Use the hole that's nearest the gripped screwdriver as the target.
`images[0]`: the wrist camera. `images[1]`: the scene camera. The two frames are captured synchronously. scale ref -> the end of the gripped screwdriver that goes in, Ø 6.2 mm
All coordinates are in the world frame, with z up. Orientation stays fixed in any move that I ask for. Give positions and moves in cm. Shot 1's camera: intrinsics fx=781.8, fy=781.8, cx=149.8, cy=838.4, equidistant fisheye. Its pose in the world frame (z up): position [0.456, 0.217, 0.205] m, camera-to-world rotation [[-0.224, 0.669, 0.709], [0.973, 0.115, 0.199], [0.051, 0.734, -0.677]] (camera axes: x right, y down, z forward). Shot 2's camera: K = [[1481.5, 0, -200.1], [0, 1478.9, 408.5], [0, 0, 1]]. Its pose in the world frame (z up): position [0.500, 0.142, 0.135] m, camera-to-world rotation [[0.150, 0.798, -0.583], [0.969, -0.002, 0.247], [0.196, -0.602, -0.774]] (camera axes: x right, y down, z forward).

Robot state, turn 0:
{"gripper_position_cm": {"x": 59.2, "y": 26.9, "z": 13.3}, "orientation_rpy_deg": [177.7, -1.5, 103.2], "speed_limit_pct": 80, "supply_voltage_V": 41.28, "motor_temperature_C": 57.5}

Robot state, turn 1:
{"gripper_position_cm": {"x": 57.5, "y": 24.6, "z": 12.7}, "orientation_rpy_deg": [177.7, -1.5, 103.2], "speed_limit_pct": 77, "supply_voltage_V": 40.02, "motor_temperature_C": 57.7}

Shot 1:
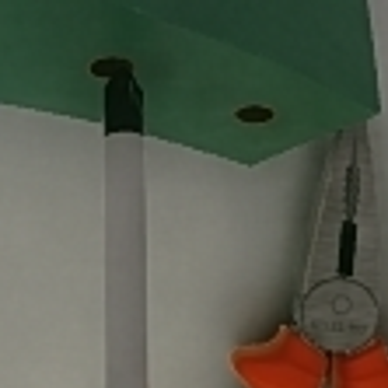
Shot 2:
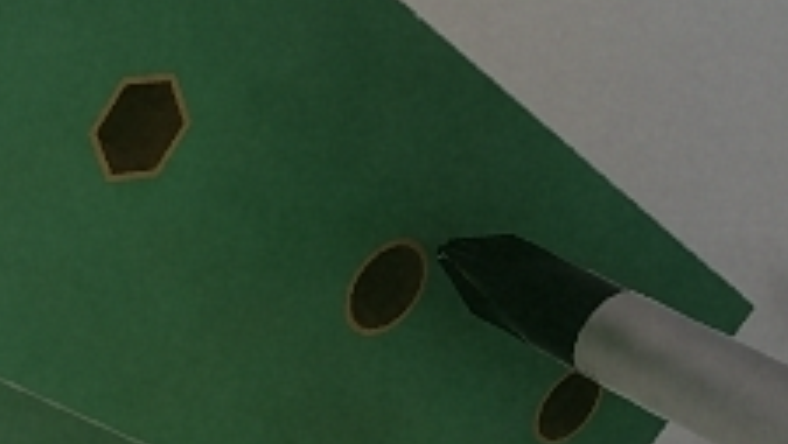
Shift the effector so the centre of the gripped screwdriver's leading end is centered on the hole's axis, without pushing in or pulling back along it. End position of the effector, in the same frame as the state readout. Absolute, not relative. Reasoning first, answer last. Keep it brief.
Now at {"x": 57.5, "y": 24.6, "z": 12.7}
Move by {"x": 0.2, "y": -0.1, "z": -0.4}
x: 57.5 + 0.2 = 57.7
y: 24.6 - 0.1 = 24.5
z: 12.7 - 0.4 = 12.3
=> {"x": 57.7, "y": 24.5, "z": 12.3}
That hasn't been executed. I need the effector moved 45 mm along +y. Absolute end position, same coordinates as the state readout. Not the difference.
{"x": 57.5, "y": 29.1, "z": 12.7}
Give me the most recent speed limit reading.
77%
